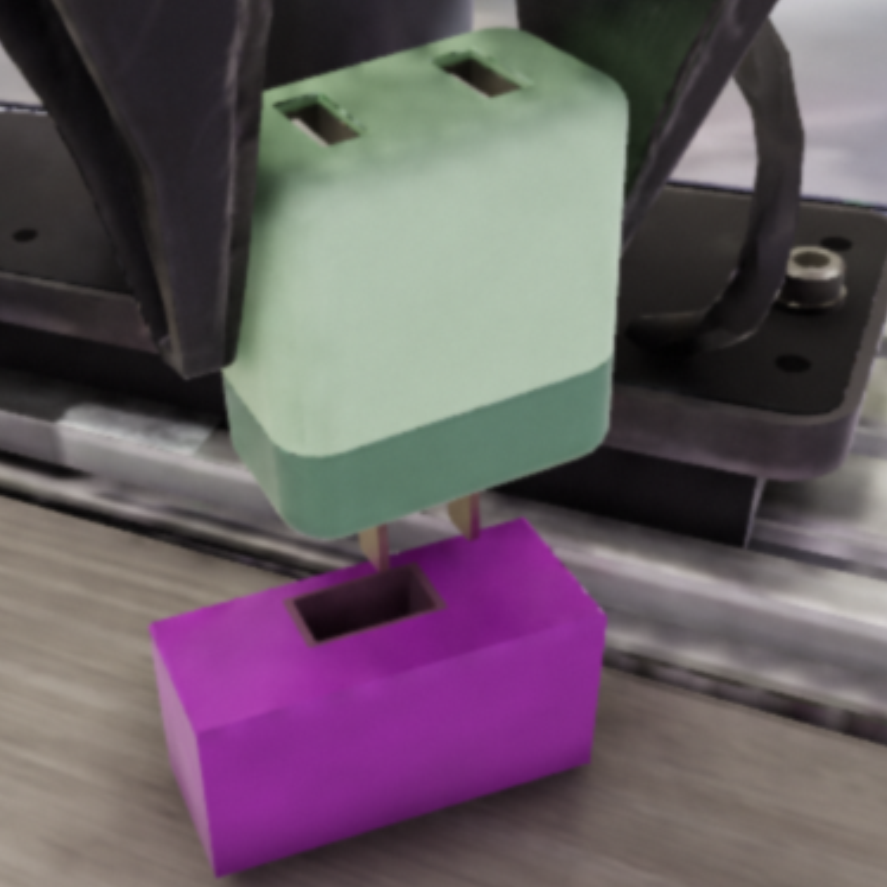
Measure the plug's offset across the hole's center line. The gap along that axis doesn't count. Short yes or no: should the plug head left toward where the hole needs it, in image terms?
Yes
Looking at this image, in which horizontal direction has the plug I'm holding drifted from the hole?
To the right.
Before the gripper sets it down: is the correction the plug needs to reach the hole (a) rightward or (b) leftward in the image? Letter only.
b
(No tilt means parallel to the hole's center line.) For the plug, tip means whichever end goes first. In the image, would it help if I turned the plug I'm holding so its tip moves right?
No
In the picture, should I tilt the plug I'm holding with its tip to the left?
Yes
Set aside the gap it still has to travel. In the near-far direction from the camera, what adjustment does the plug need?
Move it nearer the camera.
